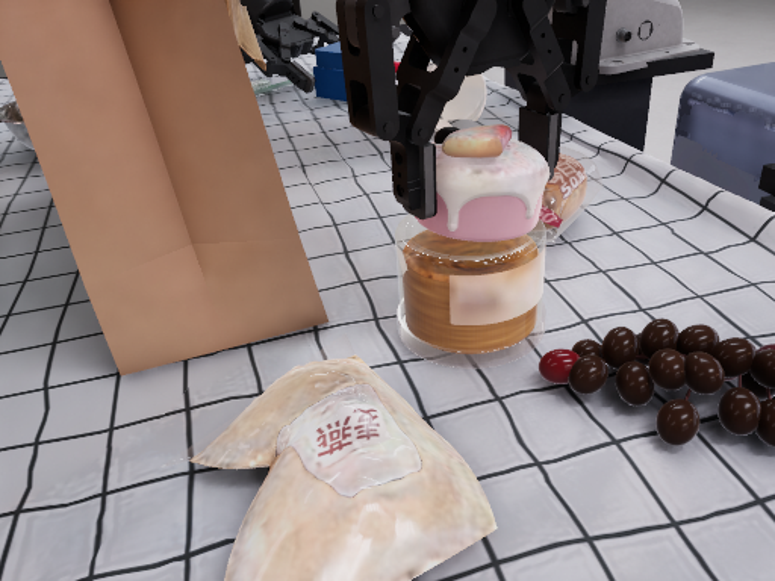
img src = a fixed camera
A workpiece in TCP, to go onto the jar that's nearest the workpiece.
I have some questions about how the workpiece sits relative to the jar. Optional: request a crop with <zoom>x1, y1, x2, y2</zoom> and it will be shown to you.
<zoom>300, 0, 610, 310</zoom>
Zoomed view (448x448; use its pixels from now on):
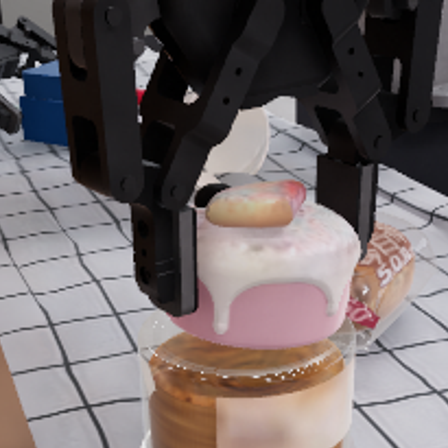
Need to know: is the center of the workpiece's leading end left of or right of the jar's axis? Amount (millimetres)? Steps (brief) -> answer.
Bottom at (253, 315), jar at (244, 327)
Gap along the axis ≈ 6.5 mm
Pushed straight on, it lands at (253, 331)
Its miss has a component of 9.1 px right
Scale that way ≈ 2.7 px/mm
Offset = 9.1 / 2.7 = 3.4 mm
Answer: Right, 3.4 mm
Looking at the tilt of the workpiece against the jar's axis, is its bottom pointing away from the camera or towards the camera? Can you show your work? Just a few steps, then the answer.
If it were straight, the workpiece would be seen about 65° from end-on
It's seen about 68° from end-on
Its top leans 68 - 65 = 3° away from the camera, so its bottom points towards the camera
Answer: Towards
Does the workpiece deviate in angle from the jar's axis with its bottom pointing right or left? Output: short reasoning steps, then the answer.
Bottom at (253, 315)
50 mm back along its center line: (265, 180)
If it were straight, that would be at (252, 182)
The difference has a component of 13.2 px right
At about 2.94 px/mm, that's 13.2 / 2.94 = 4.5 mm
Its top leans asin(4.5 / 50) = 5° that way, so its bottom points left
Answer: Left
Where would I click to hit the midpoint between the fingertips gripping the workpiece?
(259, 282)
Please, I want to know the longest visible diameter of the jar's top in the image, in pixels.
216 px
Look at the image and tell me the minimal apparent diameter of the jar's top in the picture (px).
93 px
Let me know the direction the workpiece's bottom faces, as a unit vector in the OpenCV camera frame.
[-0.02, 0.88, 0.48]
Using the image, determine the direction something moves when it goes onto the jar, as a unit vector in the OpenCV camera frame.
[0.07, 0.86, 0.51]
